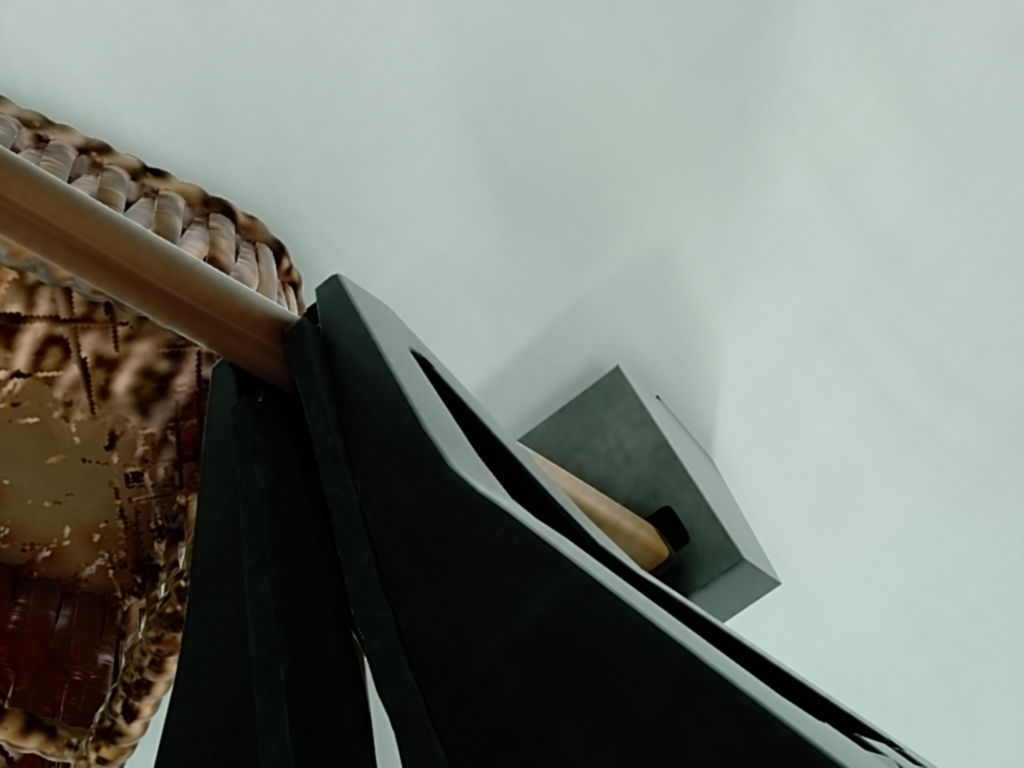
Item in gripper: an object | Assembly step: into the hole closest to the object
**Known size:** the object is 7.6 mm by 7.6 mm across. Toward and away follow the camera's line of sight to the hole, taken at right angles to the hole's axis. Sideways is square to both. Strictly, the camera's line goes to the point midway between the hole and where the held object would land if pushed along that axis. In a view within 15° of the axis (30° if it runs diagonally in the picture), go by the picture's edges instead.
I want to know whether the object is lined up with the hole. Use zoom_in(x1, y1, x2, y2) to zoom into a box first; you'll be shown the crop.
zoom_in(540, 480, 750, 690)
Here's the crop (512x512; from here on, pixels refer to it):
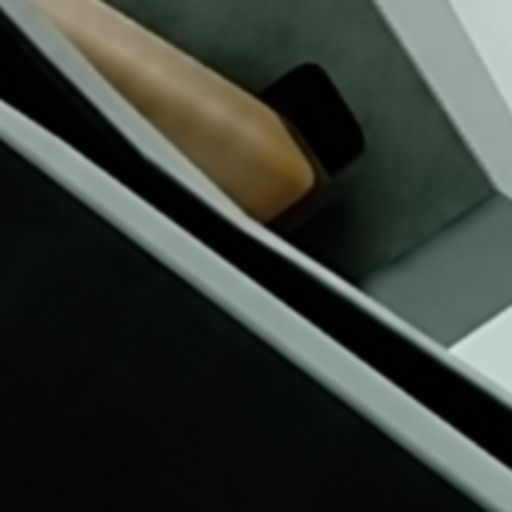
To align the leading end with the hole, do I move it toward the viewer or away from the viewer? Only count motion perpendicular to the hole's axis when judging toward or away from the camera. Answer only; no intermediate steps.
away
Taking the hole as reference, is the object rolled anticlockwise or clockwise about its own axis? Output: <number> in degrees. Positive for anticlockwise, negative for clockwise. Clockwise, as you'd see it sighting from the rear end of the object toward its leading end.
+2
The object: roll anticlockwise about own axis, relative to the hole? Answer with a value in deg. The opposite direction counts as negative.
+2
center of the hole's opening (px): (296, 132)
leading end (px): (274, 185)
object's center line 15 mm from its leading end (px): (200, 143)
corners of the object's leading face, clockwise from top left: (204, 174), (288, 111), (346, 196), (260, 260)
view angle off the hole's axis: 23°
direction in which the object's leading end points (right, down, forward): [0.43, 0.31, 0.85]
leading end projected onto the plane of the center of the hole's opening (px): (291, 195)
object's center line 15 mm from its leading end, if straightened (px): (196, 141)
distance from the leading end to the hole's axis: 4.6 mm
